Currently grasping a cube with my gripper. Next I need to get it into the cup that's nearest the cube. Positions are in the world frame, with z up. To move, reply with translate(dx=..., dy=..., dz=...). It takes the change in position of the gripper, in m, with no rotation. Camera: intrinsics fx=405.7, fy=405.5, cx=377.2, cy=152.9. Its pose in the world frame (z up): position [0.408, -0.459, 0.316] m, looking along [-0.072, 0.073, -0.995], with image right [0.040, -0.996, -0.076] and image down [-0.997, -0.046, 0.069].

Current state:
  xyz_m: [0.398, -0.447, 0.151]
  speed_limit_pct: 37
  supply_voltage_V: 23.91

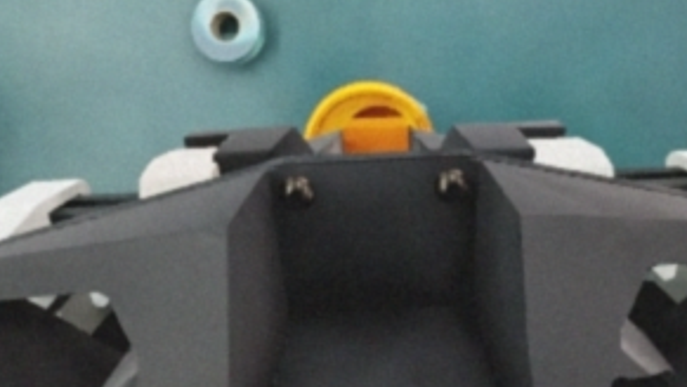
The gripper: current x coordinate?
0.398 m
